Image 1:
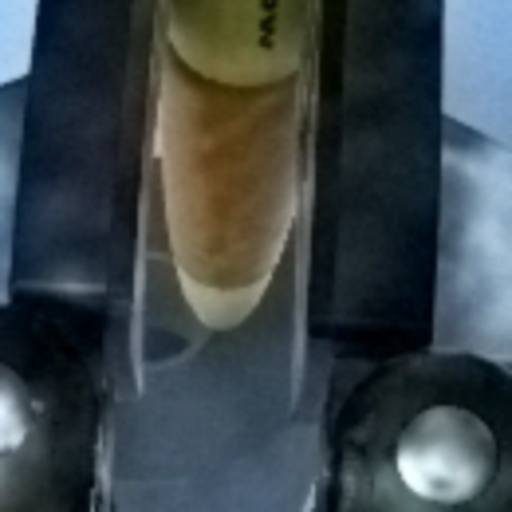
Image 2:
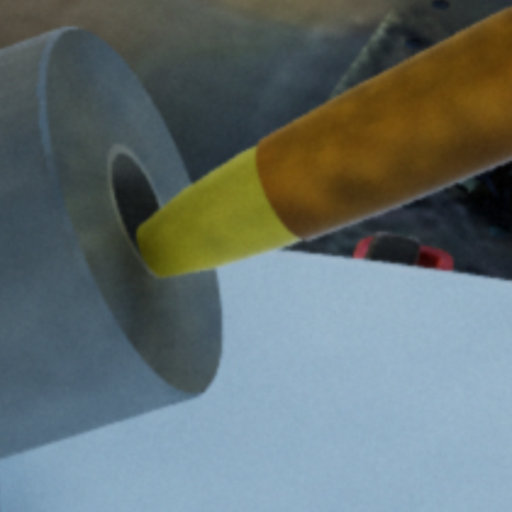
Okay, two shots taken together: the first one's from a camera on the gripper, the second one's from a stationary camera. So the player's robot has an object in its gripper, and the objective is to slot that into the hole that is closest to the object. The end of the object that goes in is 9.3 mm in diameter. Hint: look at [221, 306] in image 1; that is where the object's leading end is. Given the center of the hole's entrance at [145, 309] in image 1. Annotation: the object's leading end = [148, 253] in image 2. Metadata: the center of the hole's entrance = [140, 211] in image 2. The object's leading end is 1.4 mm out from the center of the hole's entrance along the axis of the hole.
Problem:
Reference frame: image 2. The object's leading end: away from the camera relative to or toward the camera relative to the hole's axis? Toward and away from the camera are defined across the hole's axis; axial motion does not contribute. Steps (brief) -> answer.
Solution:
Image 2: leading end at [148, 253], hole at [140, 211]
Image 1: leading end at [221, 306], hole at [145, 309]
Let g be the gap along the axis, d the offset away from image 2's camera, and s the offset downward in image 2
s ≈ 4.0 mm
In image 2 it looks -0.7 mm out along the axis: 0.95 g + 0.33 d = -0.7
In image 1 it looks 7.1 mm across the axis (right is positive): -0.78 d + 0.63 s = 7.1
Solving: g = 1.3 mm, d = -5.9 mm
Answer: toward

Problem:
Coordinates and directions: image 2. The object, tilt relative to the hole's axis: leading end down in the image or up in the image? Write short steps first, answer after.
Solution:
Leading end at [148, 253]
30 mm back along its center line: [432, 121]
If it were straight, that would be at [451, 152]
The difference has a component of 35.6 px up in the image
At about 11.36 px/mm, that's 35.6 / 11.36 = 3.1 mm
Its tail end leans asin(3.1 / 30) = 6° that way, so its leading end points down in the image
Answer: down

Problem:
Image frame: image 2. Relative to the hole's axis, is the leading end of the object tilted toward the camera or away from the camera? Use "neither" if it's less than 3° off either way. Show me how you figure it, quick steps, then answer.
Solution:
If it were straight, the object would be seen about 71° from end-on
It's seen about 66° from end-on
Its tail end leans 71 - 66 = 5° toward the camera, so its leading end points away from the camera
Answer: away
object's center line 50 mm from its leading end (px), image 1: [241, 22]
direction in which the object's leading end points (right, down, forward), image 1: [-0.02, 0.40, 0.92]
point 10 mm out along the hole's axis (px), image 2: [236, 178]
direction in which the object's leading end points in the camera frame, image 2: [-0.88, 0.37, 0.30]
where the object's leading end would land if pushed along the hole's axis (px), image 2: [134, 258]
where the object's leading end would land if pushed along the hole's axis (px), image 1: [220, 314]
